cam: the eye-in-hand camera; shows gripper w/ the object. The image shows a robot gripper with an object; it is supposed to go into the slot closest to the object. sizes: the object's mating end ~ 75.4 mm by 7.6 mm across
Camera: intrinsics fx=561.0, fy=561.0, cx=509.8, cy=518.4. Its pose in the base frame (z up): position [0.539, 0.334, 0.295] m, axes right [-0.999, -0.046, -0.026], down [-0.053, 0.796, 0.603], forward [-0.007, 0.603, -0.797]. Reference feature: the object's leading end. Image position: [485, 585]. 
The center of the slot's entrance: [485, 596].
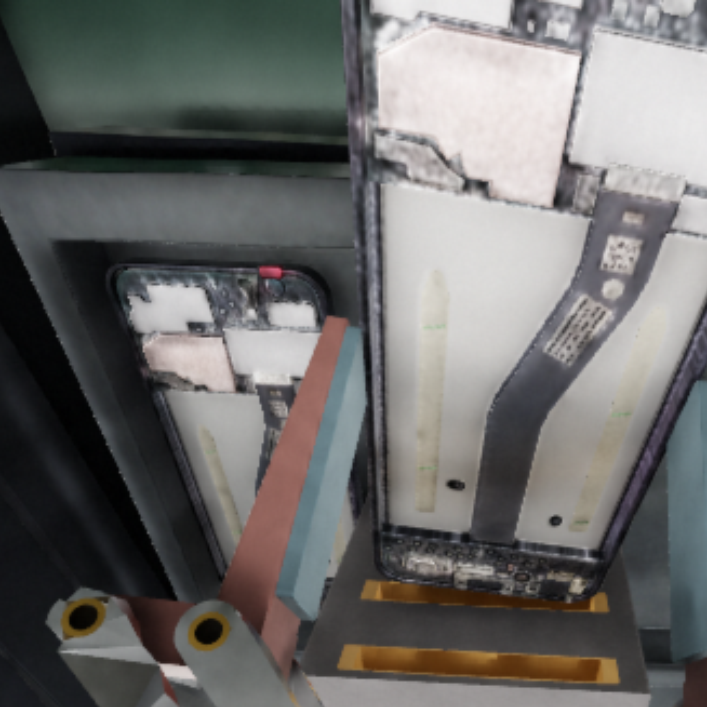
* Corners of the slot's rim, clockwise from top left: [379, 582], [592, 593], [594, 611], [374, 599]
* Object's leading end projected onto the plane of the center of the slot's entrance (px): [485, 596]
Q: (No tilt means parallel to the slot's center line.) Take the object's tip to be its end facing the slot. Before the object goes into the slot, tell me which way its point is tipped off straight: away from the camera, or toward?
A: Away
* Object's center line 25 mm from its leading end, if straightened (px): [487, 528]
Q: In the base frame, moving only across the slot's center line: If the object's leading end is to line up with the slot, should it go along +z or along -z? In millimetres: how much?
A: 0 mm
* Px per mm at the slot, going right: 2.8
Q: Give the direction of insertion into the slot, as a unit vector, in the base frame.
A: [0.00, 1.00, 0.00]
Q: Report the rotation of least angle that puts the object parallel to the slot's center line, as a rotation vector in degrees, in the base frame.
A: [12, 0, 6]
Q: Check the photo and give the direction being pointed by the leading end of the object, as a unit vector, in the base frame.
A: [0.11, 0.97, -0.20]
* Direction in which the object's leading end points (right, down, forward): [-0.15, 0.65, 0.75]
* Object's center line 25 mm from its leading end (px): [494, 540]
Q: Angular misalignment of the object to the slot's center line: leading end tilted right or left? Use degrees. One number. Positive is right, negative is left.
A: -6
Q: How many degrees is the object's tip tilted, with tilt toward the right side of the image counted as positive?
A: -6°
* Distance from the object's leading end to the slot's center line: 0 mm
